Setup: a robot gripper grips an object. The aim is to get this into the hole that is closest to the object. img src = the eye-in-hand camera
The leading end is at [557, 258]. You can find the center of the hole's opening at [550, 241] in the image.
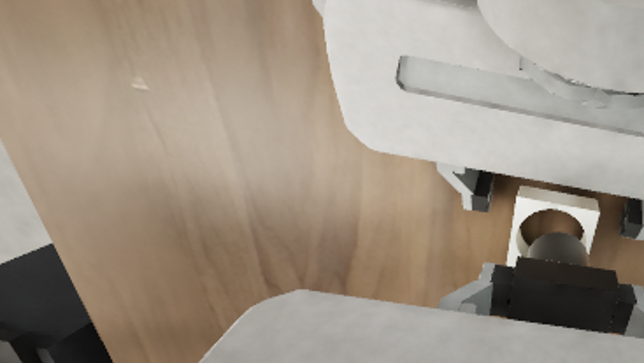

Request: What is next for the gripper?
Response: Move the object 4.6 mm left and 9.5 mm towards the camera. Then guide it straight in.
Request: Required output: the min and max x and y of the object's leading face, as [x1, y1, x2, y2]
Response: [527, 231, 588, 283]
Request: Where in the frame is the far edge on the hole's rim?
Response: [549, 271]
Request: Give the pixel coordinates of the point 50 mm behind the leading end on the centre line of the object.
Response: [556, 312]
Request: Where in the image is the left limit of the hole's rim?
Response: [516, 239]
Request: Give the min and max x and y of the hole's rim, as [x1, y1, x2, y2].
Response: [516, 208, 585, 270]
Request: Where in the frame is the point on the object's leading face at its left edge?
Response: [527, 257]
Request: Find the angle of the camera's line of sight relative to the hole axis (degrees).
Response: 28°
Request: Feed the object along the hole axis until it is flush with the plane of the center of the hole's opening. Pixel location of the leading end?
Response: [557, 255]
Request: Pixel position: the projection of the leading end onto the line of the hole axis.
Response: [550, 243]
